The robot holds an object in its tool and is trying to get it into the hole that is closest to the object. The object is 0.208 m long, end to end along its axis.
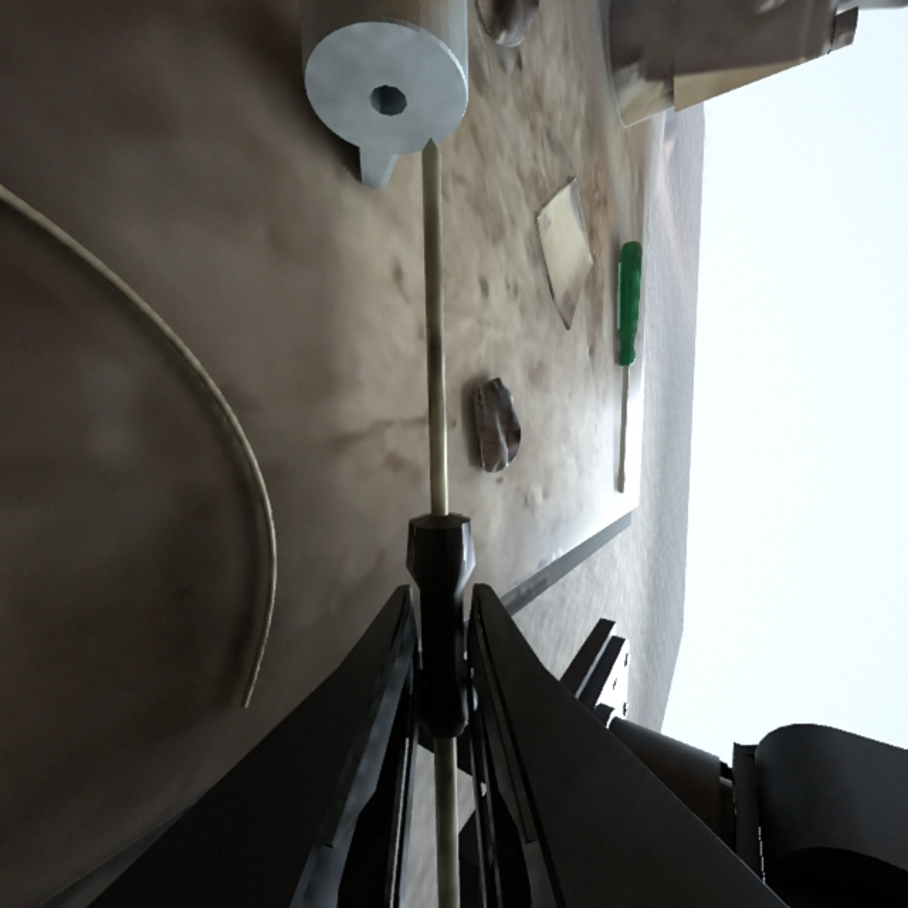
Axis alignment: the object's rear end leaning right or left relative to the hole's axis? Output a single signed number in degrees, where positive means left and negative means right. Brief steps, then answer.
Leading end at (430, 137)
50 mm back along its center line: (436, 385)
If it were straight, that would be at (436, 385)
The difference has a component of 0.4 px right
At about 4.62 px/mm, that's 0.4 / 4.62 = 0.1 mm
Its rear end leans asin(0.1 / 50) = 0° that way
=> 0
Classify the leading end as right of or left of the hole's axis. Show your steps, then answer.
Leading end at (430, 137), hole at (388, 101)
Gap along the axis ≈ 5.1 mm
Pushed straight in, it lands at (430, 110)
Its miss has a component of 41.6 px right
Scale that way ≈ 5.05 px/mm
Offset = 41.6 / 5.05 = 8.2 mm
=> Right
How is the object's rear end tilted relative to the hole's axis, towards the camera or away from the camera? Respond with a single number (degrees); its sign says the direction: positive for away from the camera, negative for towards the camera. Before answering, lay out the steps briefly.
If it were straight, the object would be seen about 56° from end-on
It's seen about 57° from end-on
Its rear end leans 57 - 56 = 1° away from the camera, so its leading end points towards the camera
=> 1
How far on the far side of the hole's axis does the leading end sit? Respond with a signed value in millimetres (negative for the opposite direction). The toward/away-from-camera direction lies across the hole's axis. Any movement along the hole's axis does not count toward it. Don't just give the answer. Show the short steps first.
Leading end at (430, 137), hole at (388, 101)
Gap along the axis ≈ 5.1 mm
Pushed straight in, it lands at (430, 110)
Its miss has a component of 6.6 px away from the camera
Scale that way ≈ 4.01 px/mm
Offset = 6.6 / 4.01 = 1.6 mm
=> 1.6
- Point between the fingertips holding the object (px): (440, 607)
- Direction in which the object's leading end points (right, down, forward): [-0.02, -0.99, -0.11]
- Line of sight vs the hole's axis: 53°
